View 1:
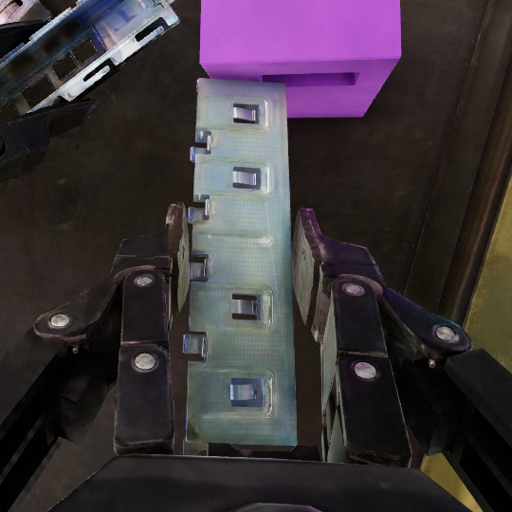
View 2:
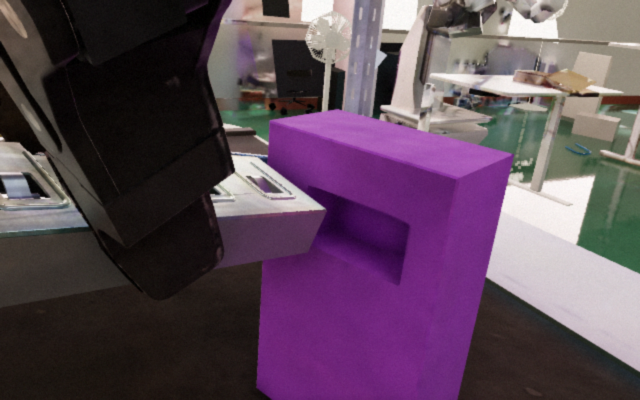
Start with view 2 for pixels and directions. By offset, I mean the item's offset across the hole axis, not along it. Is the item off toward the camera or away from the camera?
away from the camera

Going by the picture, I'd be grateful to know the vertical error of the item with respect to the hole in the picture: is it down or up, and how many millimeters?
Up, 15.0 mm

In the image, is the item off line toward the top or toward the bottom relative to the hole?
Toward the top

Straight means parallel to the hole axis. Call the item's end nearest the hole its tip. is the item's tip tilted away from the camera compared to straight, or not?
yes

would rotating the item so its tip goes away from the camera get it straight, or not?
no

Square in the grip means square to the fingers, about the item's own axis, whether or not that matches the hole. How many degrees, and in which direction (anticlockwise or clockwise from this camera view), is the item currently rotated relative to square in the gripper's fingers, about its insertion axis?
4°, clockwise

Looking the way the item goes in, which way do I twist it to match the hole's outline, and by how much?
Counterclockwise, 14°

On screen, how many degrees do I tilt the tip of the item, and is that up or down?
9°, up

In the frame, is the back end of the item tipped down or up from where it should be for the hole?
up

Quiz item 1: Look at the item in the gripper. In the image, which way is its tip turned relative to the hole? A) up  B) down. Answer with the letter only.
B
